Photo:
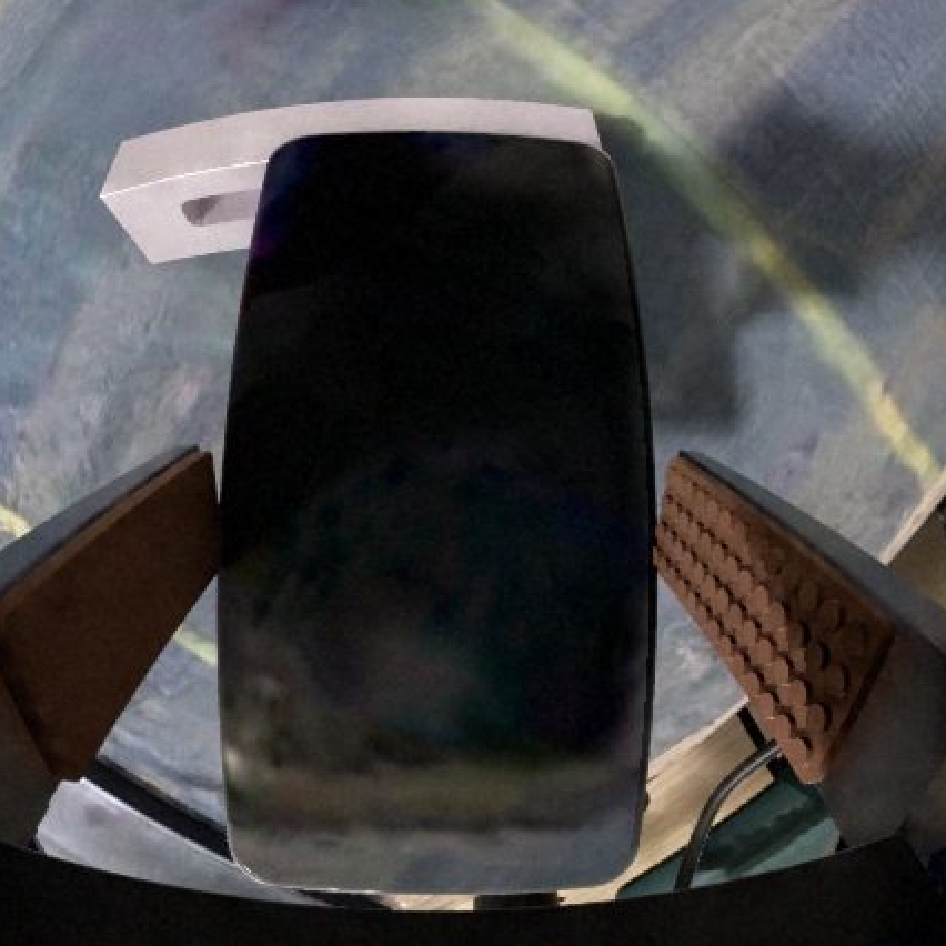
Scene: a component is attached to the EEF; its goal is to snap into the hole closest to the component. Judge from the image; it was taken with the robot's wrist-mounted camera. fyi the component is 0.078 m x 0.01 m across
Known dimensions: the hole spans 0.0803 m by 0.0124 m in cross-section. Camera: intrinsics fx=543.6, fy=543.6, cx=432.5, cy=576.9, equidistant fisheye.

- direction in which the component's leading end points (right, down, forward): [0.01, -1.00, 0.02]
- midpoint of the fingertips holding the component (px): (438, 483)
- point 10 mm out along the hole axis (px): (319, 222)

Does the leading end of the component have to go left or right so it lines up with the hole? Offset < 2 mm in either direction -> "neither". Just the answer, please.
left

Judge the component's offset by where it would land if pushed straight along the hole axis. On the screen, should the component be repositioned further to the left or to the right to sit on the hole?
It should be repositioned further to the left.
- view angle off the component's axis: 43 deg
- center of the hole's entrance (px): (322, 196)

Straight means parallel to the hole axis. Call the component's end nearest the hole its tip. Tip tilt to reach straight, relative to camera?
2° away from the camera.

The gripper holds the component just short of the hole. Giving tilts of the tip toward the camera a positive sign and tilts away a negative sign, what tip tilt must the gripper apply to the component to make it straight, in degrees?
-2°
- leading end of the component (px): (442, 139)

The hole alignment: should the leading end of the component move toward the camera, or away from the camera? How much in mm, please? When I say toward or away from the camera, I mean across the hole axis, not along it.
away, 26 mm
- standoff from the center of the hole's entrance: 3 mm
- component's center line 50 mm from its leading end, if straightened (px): (444, 310)
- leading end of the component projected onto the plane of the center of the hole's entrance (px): (442, 131)
